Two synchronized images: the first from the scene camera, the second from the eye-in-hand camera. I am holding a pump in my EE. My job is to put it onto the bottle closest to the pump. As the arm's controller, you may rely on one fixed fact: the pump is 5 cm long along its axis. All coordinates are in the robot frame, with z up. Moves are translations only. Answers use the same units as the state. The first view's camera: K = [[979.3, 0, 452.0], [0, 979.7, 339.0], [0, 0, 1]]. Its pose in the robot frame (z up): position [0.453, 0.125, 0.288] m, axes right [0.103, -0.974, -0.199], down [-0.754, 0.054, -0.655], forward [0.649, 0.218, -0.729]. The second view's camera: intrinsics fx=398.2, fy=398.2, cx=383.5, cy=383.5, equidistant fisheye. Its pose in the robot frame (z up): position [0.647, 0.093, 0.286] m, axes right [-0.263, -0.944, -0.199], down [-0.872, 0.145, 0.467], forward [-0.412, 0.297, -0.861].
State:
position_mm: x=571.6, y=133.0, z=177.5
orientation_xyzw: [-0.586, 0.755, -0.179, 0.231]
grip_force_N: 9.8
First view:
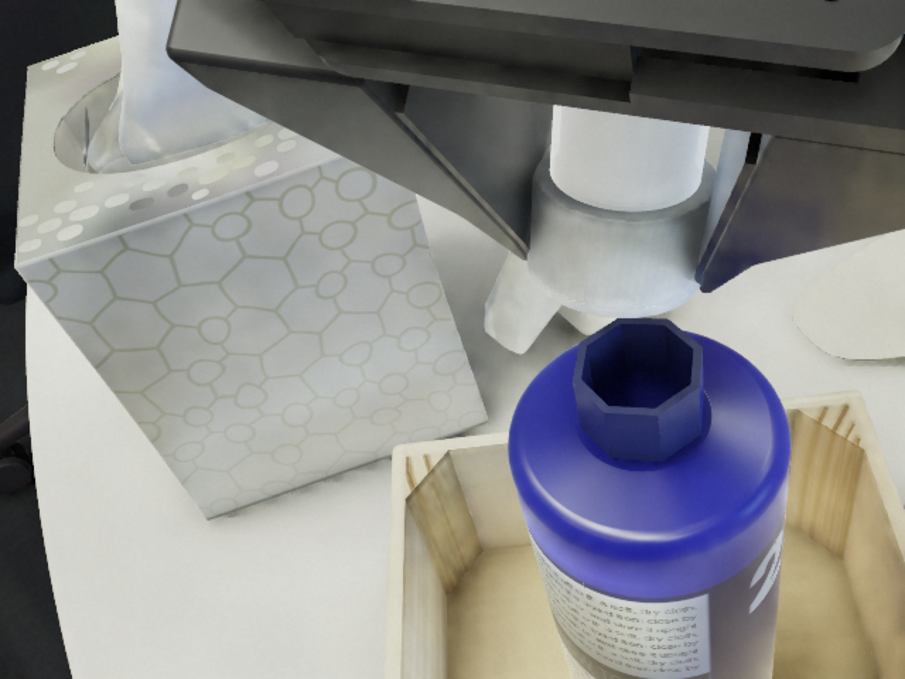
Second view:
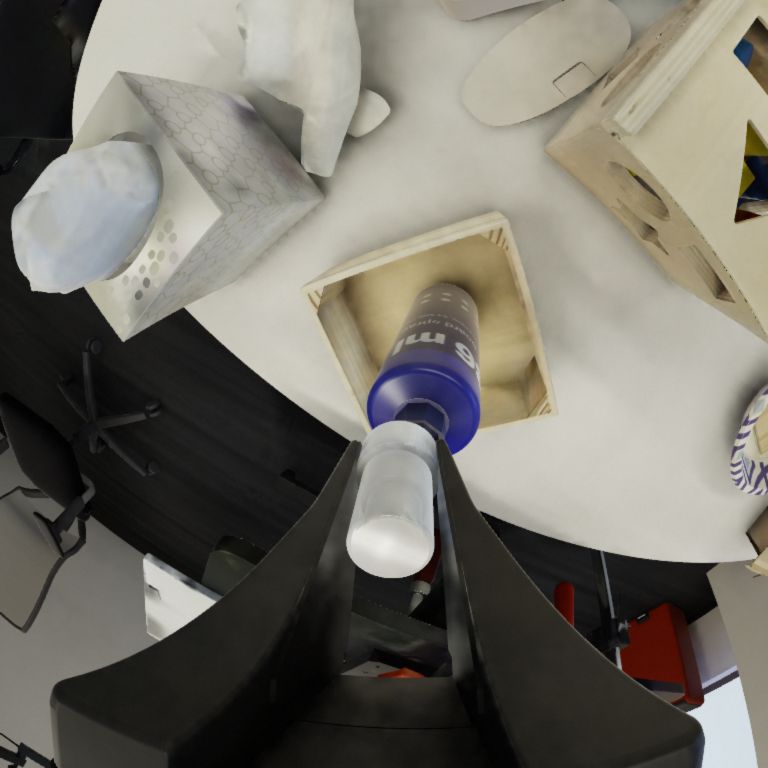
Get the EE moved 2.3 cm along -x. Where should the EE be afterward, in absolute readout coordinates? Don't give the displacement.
x=548.6, y=133.0, z=177.5
